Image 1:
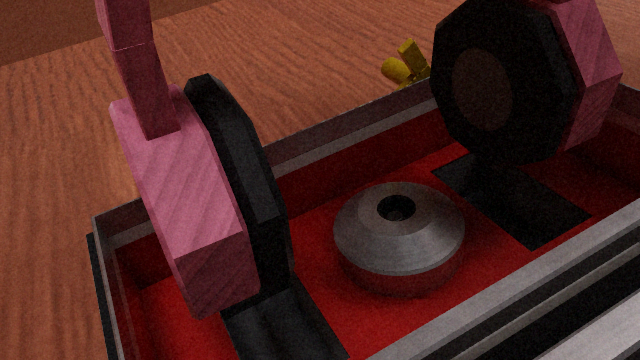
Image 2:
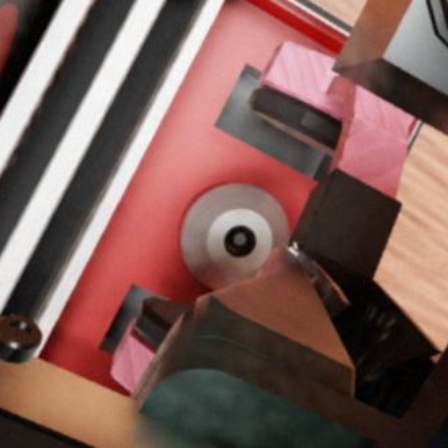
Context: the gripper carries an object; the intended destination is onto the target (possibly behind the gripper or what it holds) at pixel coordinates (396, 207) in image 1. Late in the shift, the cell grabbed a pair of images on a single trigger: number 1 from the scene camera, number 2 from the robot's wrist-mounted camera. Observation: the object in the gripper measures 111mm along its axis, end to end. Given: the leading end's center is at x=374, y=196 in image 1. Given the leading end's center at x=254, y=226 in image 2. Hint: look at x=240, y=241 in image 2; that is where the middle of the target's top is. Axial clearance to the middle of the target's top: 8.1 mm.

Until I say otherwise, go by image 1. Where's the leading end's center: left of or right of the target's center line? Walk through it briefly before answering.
Leading end at x=374, y=196, target at x=396, y=207
Gap along the axis ≈ 8.1 mm
Pushed straight on, it lands at x=376, y=217
Its miss has a component of 20.6 px left
Scale that way ≈ 3.57 px/mm
Offset = 20.6 / 3.57 = 5.8 mm
=> left
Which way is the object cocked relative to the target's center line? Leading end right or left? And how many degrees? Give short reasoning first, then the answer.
Leading end at x=374, y=196
50 mm back along its center line: x=378, y=17
If it were straight, that would be at x=355, y=14
The difference has a component of 22.3 px right
At about 4.99 px/mm, that's 22.3 / 4.99 = 4.5 mm
Its rear end leans asin(4.5 / 50) = 5° that way, so its leading end points left
=> 5° left
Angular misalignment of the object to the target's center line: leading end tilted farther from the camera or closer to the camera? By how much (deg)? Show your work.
If it were straight, the object would be seen about 48° from end-on
It's seen about 46° from end-on
Its rear end leans 48 - 46 = 2° closer to the camera, so its leading end points farther from the camera
=> 2° farther
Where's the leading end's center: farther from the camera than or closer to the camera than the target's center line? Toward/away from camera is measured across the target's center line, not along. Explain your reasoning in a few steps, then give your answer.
Image 1: leading end at x=374, y=196, target at x=396, y=207
Image 2: leading end at x=254, y=226, target at x=240, y=241
Let g be the gap along the axis, d the offset away from image 1's camera, and s the offset to the right in image 1
s ≈ -5.8 mm
In image 1 it looks 3.4 mm out along the axis: 0.73 g + 0.69 d + 0.02 s = 3.4
In image 2 it looks 0.7 mm out along the axis: 0.24 g + 0.91 d - 0.33 s = 0.7
Solving: g = 8.1 mm, d = -3.5 mm
=> closer
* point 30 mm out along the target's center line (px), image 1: x=390, y=118
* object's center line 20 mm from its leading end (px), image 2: x=261, y=235
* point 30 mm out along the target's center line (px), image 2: x=259, y=255
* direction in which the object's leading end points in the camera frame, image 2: [-0.20, -0.10, 0.97]
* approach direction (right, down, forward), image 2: [-0.30, -0.10, 0.95]
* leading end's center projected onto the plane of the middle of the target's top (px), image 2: x=249, y=223
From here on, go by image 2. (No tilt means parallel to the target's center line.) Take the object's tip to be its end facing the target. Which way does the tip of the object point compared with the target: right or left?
Right
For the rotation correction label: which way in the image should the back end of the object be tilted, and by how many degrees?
Right, 6°
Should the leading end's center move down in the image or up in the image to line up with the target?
down
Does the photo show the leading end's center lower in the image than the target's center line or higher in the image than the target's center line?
higher
